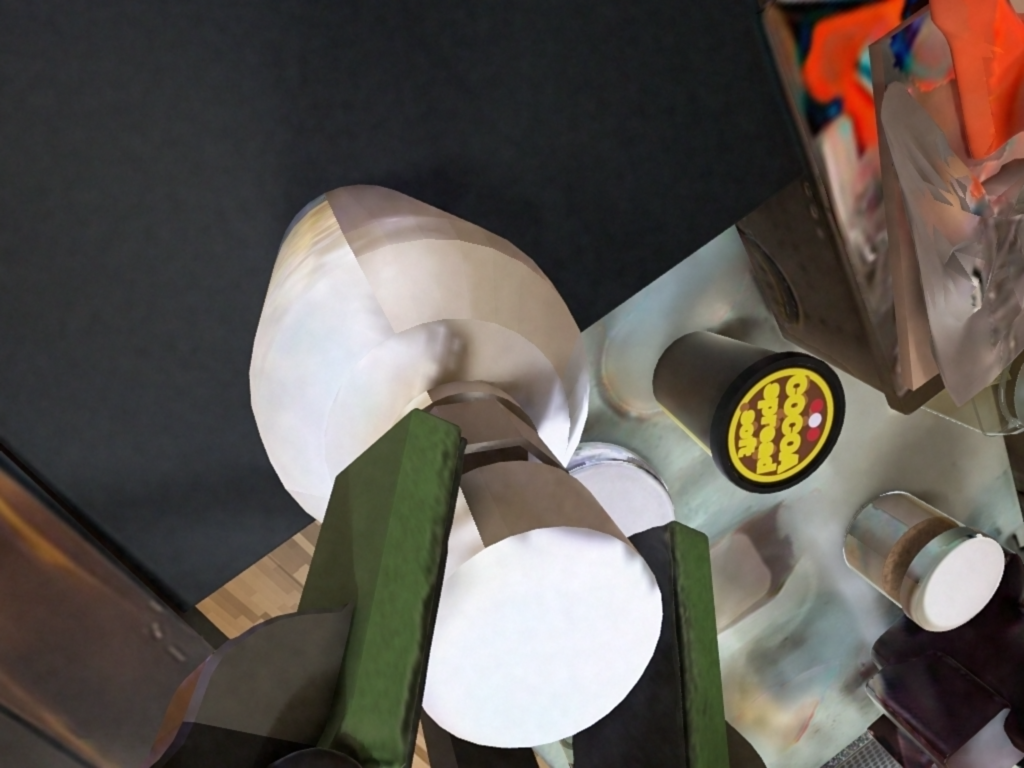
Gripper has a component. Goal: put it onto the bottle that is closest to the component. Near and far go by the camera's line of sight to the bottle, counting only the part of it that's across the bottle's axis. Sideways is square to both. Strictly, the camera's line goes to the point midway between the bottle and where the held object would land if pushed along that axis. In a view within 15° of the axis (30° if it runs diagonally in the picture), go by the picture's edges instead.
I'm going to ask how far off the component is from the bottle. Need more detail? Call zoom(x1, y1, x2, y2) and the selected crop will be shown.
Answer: zoom(310, 390, 660, 740)
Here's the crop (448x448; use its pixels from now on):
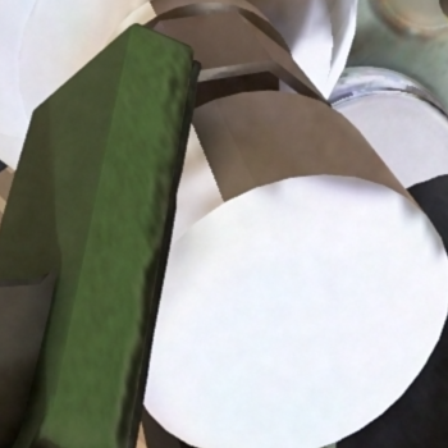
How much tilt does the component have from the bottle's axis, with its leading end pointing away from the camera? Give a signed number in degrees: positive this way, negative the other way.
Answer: 1
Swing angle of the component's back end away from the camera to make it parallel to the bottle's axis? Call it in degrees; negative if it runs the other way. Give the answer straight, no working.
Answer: 1
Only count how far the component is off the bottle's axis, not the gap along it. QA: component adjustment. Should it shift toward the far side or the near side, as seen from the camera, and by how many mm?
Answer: Near side, 4 mm
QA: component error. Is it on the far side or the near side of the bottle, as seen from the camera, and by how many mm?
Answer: Far side, 4 mm
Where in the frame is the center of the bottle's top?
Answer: [233, 160]
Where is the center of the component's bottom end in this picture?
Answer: [250, 217]
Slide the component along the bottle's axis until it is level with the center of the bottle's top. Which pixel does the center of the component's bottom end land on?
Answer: [236, 189]
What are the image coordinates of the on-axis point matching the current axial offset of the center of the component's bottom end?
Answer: [247, 187]
